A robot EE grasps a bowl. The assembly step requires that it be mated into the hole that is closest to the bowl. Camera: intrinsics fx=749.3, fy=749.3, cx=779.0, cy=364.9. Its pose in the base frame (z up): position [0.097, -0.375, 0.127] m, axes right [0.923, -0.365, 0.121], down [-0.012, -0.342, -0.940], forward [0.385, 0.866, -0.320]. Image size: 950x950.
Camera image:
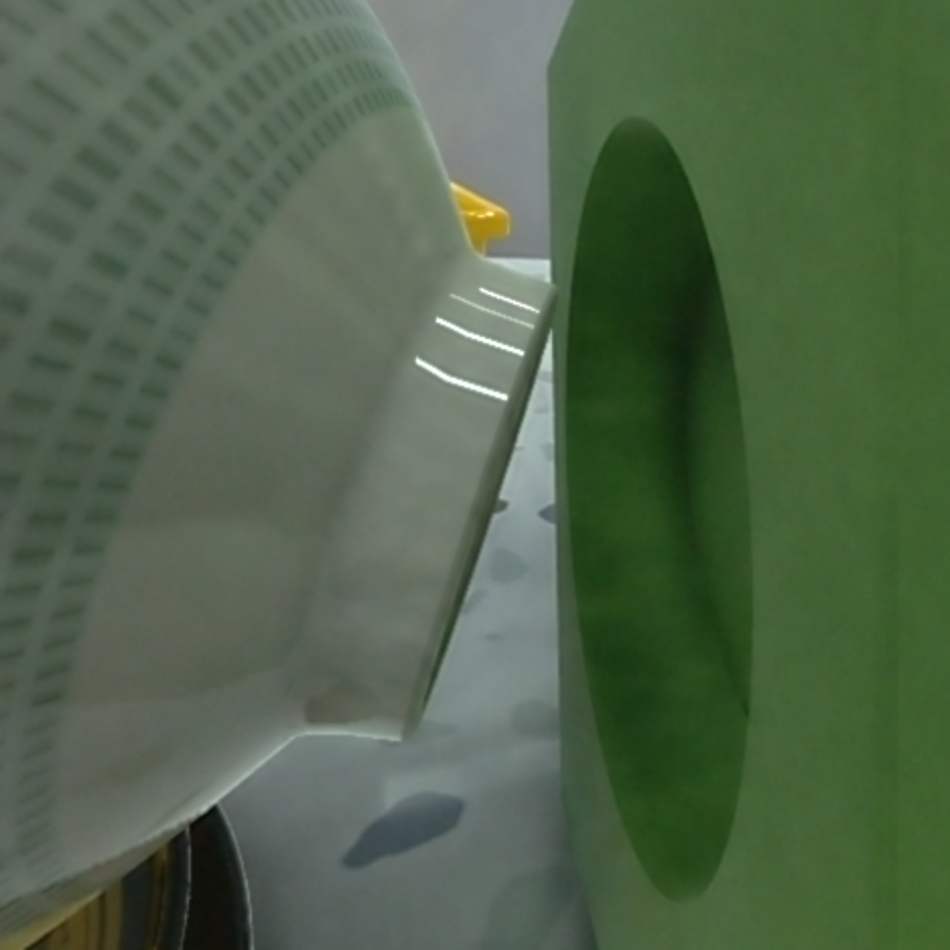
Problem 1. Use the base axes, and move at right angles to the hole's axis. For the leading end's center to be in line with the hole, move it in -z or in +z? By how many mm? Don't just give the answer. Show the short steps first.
Move down in the image ≈ -0.1 mm, along [0.02, -0.49, -0.87]
Move away from the camera ≈ 0.5 mm, along [-0.03, 0.87, -0.49]
z: -0.1 × -0.87 + 0.5 × -0.49 = -0.2 mm
Final answer: -z, 0.2 mm

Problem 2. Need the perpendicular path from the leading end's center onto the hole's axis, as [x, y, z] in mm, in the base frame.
[0.0, 0.5, -0.1]

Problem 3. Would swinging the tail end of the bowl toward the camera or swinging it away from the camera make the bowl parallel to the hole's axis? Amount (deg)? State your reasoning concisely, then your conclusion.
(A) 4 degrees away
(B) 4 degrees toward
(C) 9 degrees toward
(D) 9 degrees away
If it were straight, the bowl would be seen about 87° from end-on
It's seen about 91° from end-on
Its tail end leans 91 - 87 = 4° away from the camera, so its leading end points toward the camera
Final answer: B

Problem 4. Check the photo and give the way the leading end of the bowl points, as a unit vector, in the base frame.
[0.95, -0.20, -0.25]

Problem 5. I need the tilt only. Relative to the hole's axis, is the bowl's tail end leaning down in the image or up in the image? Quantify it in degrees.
Up, 19 degrees

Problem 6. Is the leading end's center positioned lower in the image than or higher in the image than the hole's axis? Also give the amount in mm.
Lower, 0.1 mm
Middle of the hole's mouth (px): (619, 485)
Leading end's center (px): (493, 497)
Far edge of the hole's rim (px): (567, 489)
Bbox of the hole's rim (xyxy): [565, 115, 752, 902]
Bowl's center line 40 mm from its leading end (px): (55, 392)
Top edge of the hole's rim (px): (599, 151)
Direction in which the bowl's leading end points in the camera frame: [0.92, 0.29, 0.27]
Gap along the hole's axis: 13.6 mm
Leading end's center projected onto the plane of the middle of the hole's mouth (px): (620, 486)
